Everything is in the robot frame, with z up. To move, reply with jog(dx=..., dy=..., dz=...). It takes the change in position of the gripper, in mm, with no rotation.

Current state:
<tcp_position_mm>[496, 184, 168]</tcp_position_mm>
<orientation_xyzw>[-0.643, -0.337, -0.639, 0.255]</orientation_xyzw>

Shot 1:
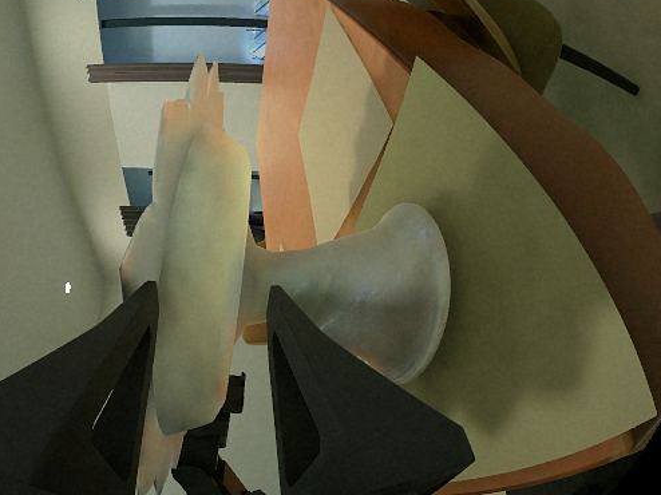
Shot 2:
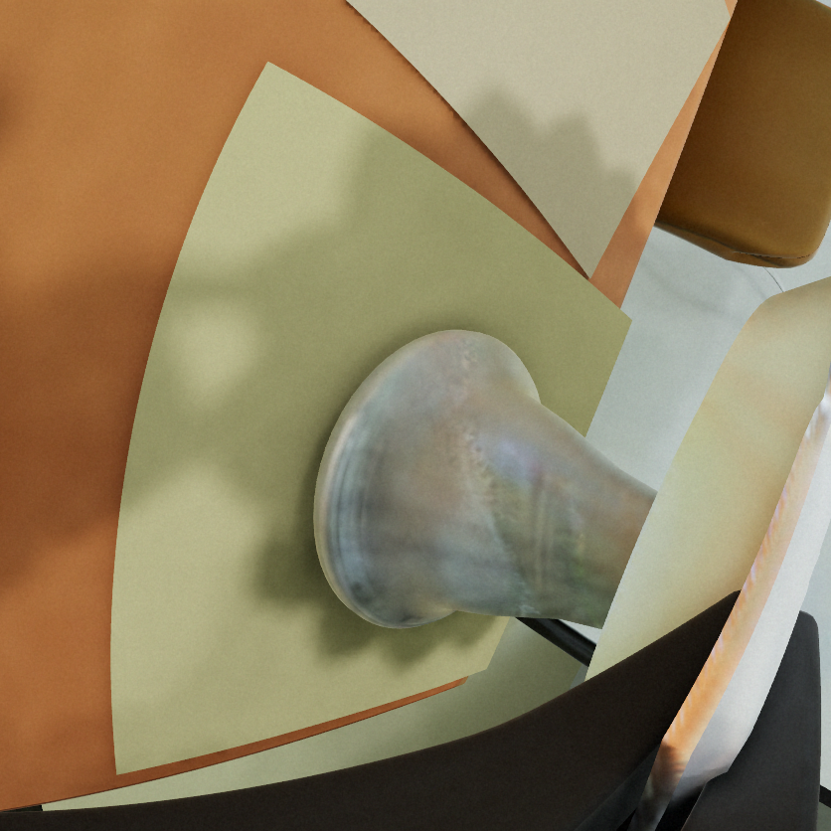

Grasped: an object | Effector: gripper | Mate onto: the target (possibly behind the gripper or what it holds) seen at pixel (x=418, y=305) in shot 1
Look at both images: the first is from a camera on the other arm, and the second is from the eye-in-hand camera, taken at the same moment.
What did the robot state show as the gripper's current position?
[496, 184, 168]

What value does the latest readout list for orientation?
[-0.643, -0.337, -0.639, 0.255]
